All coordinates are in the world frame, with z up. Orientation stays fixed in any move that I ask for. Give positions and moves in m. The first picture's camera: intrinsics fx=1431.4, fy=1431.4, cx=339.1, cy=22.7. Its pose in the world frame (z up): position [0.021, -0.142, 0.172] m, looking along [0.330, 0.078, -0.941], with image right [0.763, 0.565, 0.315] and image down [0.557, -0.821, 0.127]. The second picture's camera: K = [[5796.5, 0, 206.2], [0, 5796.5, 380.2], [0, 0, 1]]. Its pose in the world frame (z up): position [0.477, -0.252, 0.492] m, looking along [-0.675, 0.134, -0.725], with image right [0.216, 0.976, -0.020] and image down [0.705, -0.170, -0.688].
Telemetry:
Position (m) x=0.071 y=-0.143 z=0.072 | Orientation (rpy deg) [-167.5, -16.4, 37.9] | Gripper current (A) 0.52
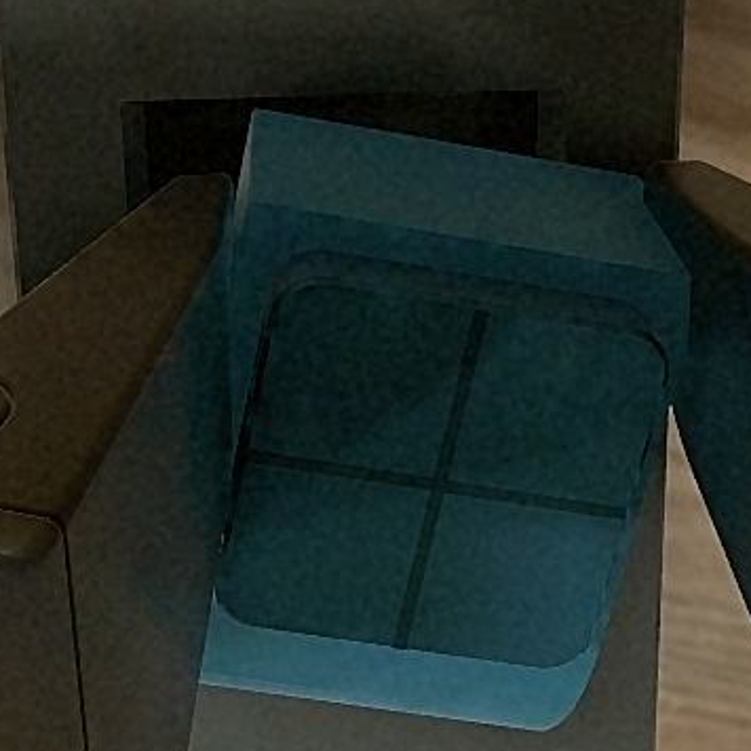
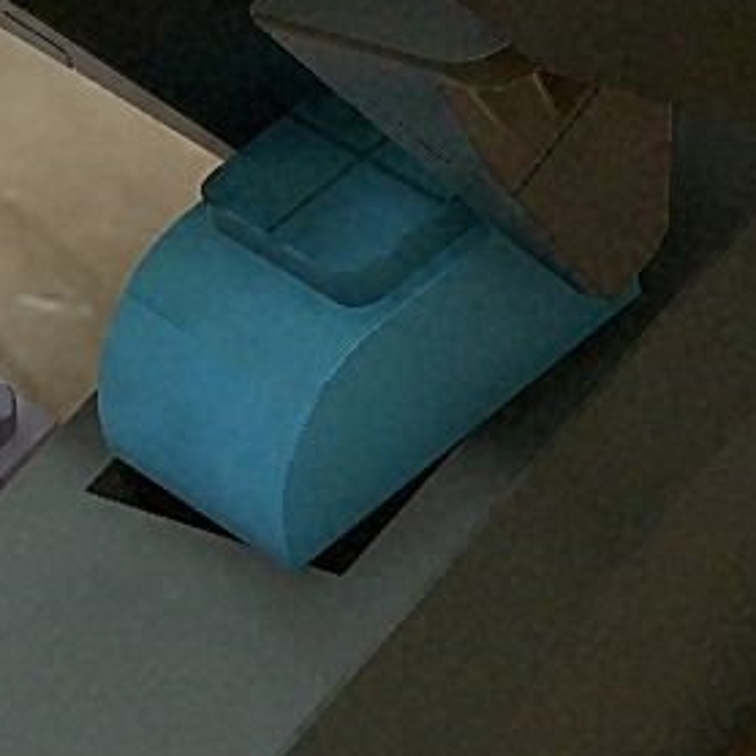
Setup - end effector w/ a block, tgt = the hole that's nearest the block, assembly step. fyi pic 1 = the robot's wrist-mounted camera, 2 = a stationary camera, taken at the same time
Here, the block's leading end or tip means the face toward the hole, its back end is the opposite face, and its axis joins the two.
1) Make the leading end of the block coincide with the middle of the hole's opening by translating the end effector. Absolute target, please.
x=0.068 y=-0.144 z=0.070
